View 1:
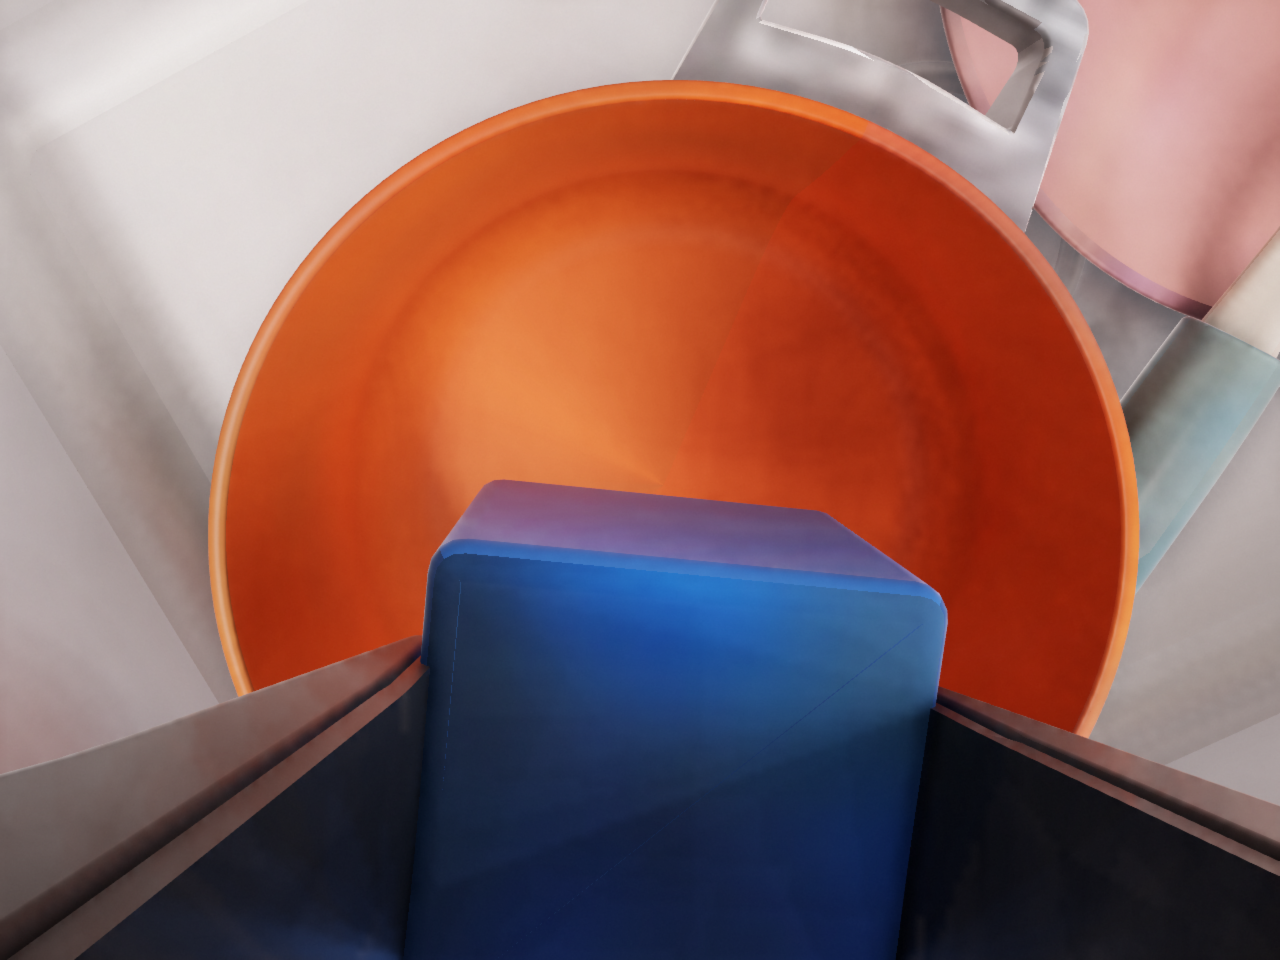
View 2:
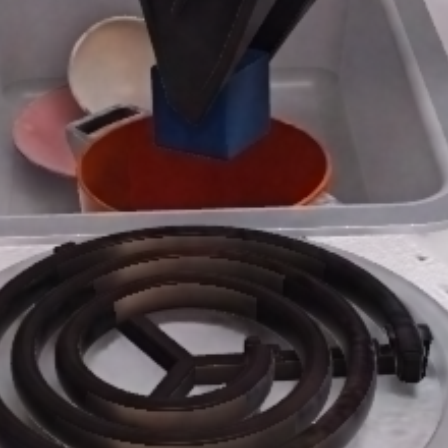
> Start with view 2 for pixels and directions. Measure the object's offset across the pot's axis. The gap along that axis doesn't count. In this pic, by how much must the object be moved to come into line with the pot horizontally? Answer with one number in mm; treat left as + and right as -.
+3.5 mm
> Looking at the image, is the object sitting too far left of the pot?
No
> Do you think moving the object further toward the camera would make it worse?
Yes
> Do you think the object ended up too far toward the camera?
Yes
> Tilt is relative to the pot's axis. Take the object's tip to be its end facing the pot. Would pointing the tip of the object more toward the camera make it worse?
Yes
